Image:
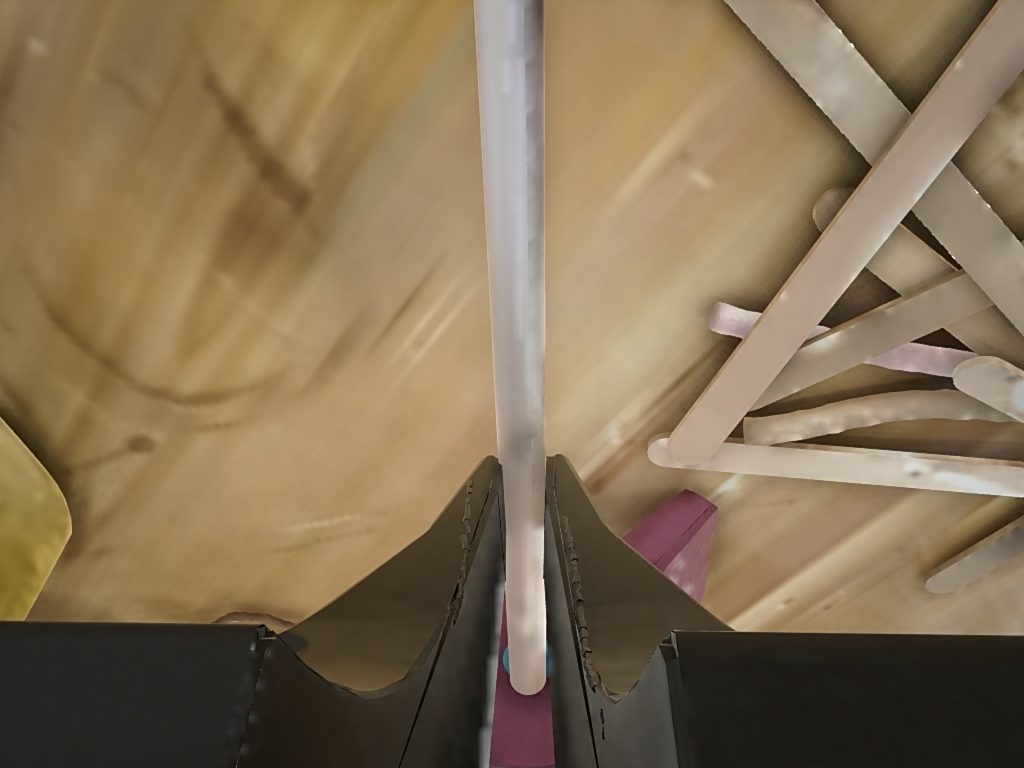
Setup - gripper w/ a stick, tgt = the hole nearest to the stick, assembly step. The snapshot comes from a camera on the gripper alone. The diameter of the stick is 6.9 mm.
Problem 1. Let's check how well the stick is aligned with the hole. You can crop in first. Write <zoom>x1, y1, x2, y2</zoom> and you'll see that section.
<zoom>430, 558, 640, 768</zoom>
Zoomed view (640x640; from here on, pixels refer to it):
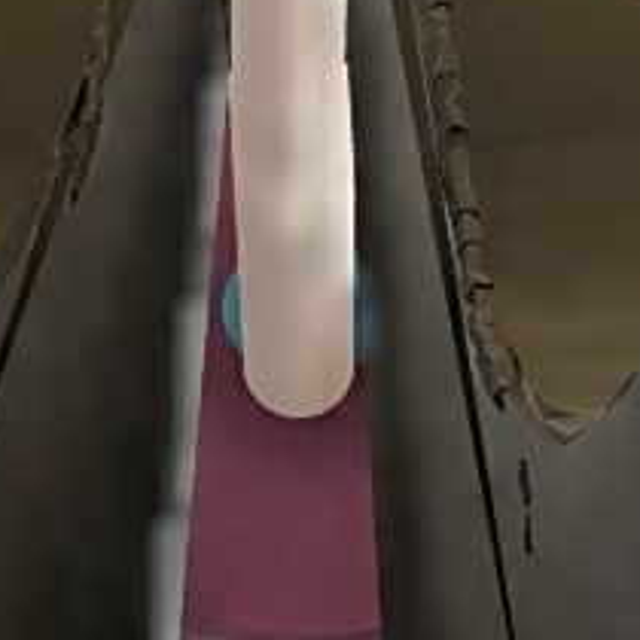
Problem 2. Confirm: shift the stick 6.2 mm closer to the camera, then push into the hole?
Not yet. That move goes the wrong way. Tilt the stick's tail end 4° farther from the camera, pivoting on its leading end. Move the stick 6.2 mm farther from the camera. Then push it straight in.
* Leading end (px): (298, 369)
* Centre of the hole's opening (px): (305, 306)
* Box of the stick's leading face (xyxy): [244, 319, 353, 420]
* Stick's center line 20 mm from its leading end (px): (294, 199)
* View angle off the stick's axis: 29°
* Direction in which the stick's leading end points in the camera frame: [0.03, 0.72, 0.70]
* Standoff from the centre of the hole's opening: 2.3 mm
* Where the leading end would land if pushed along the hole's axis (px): (299, 389)
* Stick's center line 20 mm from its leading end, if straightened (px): (292, 179)
